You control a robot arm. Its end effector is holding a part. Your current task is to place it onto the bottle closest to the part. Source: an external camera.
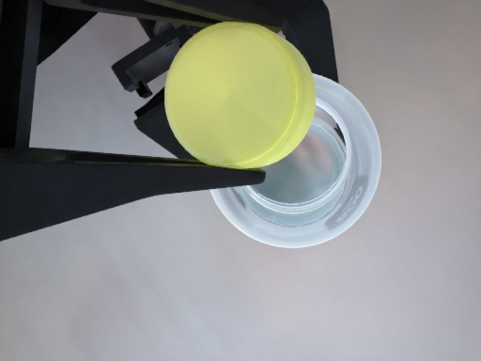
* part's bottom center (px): (249, 99)
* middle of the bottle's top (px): (292, 150)
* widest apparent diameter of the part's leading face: 138 px
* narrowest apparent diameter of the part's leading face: 129 px
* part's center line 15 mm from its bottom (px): (232, 95)
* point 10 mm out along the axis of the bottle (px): (292, 147)
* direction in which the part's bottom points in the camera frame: [0.32, -0.04, 0.94]

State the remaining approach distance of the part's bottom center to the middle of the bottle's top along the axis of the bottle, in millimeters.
Can't tell exactly from nearly end-on: about 4 to 26 mm. A side view would settle it.
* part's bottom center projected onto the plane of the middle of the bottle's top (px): (251, 104)

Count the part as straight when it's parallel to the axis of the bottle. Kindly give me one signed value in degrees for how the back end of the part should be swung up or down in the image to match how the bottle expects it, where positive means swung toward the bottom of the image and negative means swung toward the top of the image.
-4°

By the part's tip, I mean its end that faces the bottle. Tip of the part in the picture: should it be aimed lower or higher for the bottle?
lower

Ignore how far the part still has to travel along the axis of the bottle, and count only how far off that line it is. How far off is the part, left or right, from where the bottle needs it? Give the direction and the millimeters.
13.0 mm left

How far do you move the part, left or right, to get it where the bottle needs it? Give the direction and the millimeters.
13.0 mm right

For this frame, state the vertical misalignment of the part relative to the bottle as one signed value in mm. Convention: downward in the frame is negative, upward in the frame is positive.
+14.6 mm

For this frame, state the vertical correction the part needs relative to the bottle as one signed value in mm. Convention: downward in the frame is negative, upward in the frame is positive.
-14.6 mm
